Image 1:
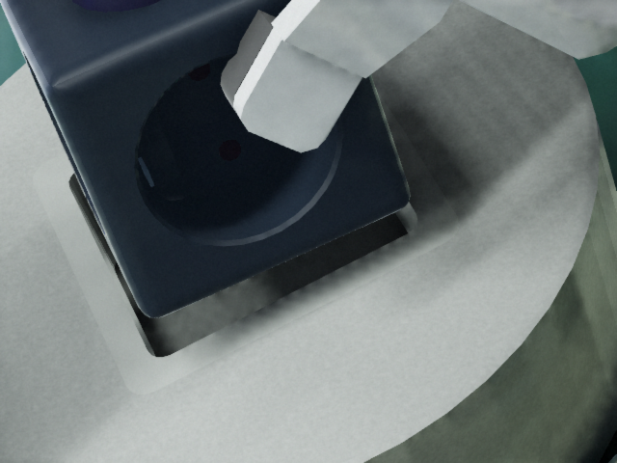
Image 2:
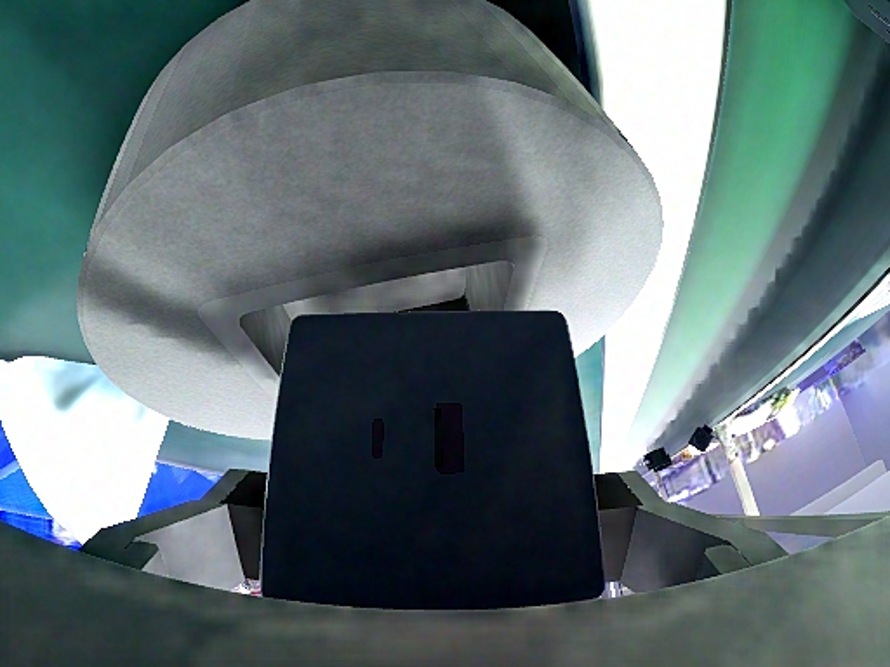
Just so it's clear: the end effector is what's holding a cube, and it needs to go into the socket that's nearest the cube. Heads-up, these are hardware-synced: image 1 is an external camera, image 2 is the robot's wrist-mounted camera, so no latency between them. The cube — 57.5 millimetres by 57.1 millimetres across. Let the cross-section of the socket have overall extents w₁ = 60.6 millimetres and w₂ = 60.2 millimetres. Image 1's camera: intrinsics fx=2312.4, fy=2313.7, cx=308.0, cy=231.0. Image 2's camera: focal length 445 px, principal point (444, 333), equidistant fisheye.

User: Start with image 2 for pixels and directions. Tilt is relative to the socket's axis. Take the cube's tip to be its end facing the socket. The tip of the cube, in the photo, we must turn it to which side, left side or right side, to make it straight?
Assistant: left
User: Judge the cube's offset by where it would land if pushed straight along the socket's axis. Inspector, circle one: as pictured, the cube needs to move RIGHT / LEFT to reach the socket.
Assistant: Left
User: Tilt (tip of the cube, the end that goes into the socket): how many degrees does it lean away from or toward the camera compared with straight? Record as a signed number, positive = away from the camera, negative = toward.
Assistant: 4.2°
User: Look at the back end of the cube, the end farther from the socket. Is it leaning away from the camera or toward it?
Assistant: Toward it
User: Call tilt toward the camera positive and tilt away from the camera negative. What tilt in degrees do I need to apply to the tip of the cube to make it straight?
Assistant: +4.2°
